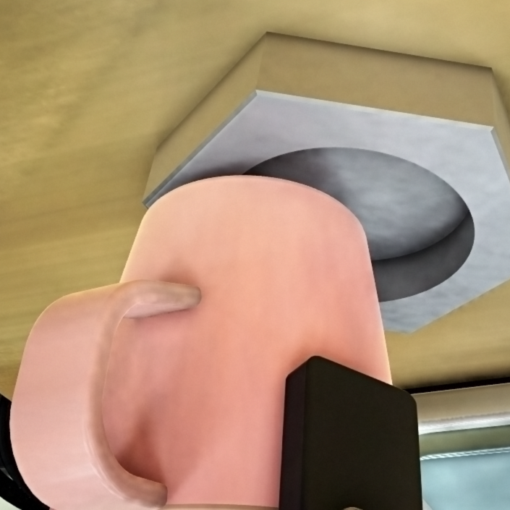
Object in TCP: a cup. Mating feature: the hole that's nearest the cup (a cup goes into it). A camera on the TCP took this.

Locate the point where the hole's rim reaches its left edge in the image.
(218, 217)
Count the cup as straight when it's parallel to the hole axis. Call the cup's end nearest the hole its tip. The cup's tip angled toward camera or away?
toward
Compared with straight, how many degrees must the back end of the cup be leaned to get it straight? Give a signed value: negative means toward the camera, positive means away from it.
-4°
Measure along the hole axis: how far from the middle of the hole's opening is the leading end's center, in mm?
4 mm
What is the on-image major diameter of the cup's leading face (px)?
225 px
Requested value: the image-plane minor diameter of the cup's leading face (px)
117 px
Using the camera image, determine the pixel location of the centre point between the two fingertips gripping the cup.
(327, 400)
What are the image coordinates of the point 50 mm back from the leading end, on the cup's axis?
(237, 469)
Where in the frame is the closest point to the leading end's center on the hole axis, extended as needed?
(344, 248)
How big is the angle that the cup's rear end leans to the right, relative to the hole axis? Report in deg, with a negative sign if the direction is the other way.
4
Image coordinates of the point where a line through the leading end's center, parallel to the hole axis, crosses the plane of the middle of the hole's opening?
(257, 222)
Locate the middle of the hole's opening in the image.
(346, 234)
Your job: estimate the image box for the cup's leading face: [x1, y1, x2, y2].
[142, 170, 366, 289]
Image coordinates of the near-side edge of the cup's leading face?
(258, 171)
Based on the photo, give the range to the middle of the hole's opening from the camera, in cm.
19.0 cm
